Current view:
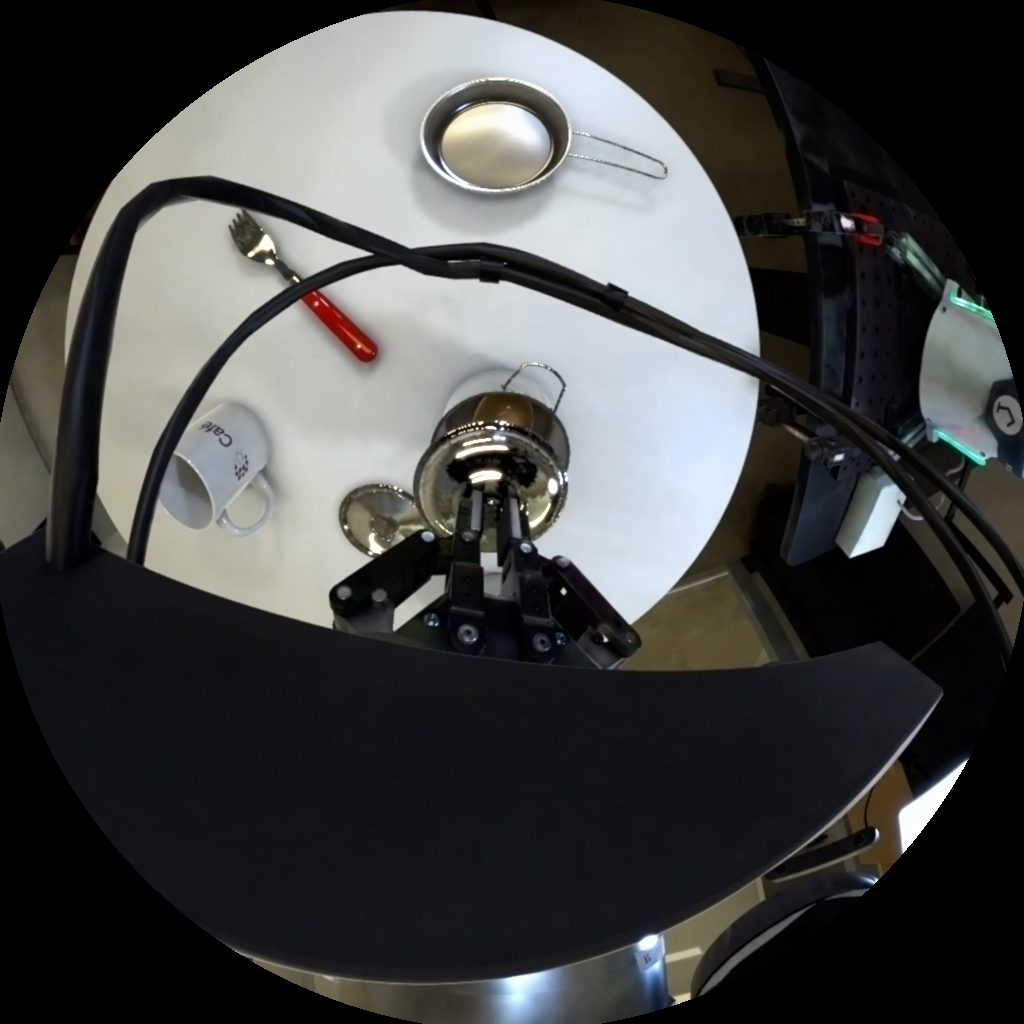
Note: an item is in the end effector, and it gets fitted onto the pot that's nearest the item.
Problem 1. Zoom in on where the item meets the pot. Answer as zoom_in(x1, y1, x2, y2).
zoom_in(390, 320, 690, 620)
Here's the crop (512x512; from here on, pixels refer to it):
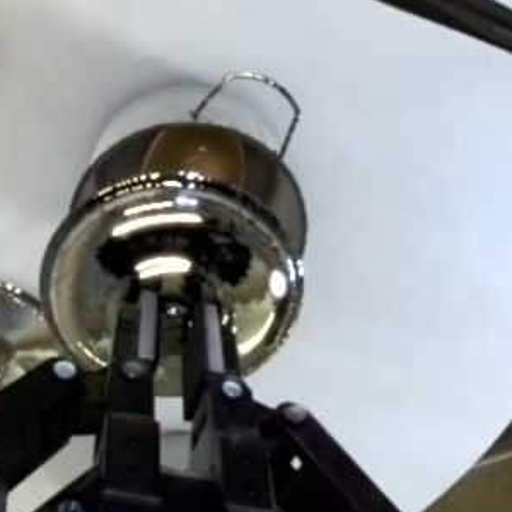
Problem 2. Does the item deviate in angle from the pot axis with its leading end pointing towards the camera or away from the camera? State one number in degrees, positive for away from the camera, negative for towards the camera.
0
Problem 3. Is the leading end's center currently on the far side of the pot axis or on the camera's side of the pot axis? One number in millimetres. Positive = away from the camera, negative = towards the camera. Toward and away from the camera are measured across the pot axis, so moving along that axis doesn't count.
9.0
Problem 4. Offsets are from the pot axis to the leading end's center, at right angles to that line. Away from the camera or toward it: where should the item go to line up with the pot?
Toward it
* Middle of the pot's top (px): [187, 237]
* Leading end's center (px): [171, 297]
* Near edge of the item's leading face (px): [169, 171]
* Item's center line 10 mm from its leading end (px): [171, 312]
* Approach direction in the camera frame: [-0.04, -0.59, 0.81]
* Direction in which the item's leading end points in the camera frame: [-0.05, -0.58, 0.81]
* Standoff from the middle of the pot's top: 28.7 mm
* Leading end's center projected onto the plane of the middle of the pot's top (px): [171, 257]
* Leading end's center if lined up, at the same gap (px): [189, 275]
